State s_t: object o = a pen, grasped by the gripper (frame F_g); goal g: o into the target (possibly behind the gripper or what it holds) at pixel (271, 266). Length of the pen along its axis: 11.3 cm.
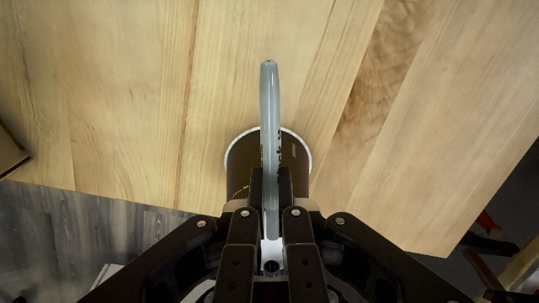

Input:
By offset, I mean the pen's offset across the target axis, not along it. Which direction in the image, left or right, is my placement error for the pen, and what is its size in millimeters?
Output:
Right, 2 mm

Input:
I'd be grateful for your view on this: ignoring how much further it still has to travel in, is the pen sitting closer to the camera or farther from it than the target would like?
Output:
closer

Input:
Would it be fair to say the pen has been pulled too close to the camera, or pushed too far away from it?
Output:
pulled

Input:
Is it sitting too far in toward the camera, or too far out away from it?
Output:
Too far in toward the camera
